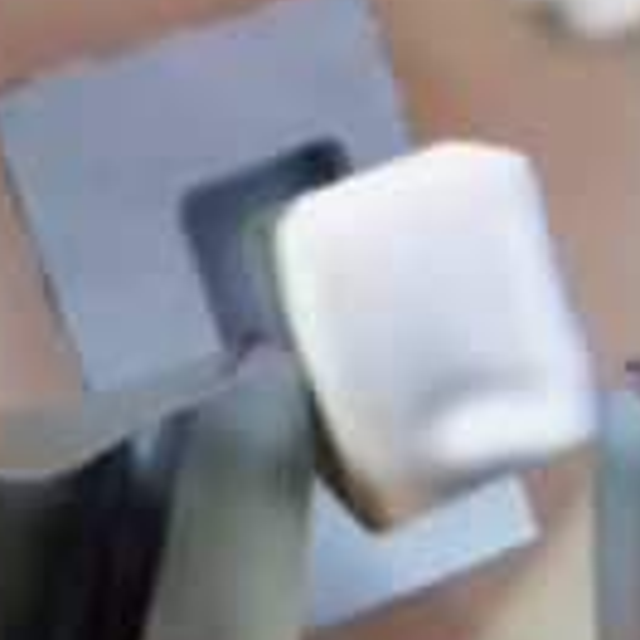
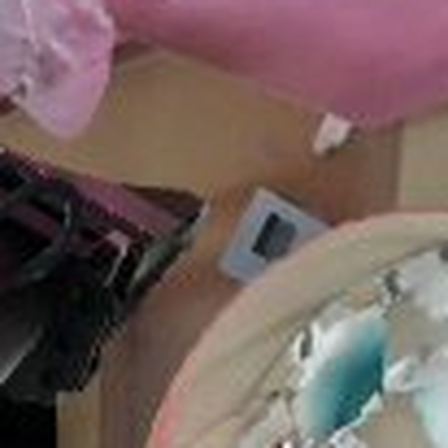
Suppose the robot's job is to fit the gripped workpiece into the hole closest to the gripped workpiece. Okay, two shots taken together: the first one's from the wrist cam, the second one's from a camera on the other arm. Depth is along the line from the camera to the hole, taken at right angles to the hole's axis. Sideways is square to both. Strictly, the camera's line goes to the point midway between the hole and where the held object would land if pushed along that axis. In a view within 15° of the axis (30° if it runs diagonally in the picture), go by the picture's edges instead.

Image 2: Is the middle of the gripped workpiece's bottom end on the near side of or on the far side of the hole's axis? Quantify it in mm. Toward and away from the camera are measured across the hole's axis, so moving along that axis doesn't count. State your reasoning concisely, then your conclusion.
Image 2: leading end at x=186, y=221, hole at x=274, y=239
Image 1: leading end at x=395, y=314, hole at x=289, y=262
Let g be the gap along the axis, d the offset away from image 2's camera, and s the offset downward in image 2
s ≈ 2.1 mm
In image 2 it looks 42.2 mm out along the axis: 0.68 g + 0.73 d = 42.2
In image 1 it looks 9.1 mm out along the axis: 0.22 g - 0.82 d - 0.53 s = 9.1
Solving: g = 58.6 mm, d = 3.3 mm
So: 3.3 mm to the far side
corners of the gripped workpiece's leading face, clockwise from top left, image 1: x=231, y=216, x=467, y=135, x=549, y=406, x=321, y=493
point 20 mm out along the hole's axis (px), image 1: x=328, y=281
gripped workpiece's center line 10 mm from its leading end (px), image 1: x=429, y=332
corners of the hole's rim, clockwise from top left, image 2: x=270, y=211, x=299, y=228, x=279, y=268, x=250, y=250
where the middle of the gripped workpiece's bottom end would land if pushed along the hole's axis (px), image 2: x=268, y=242
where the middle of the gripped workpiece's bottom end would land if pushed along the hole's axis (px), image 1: x=259, y=247
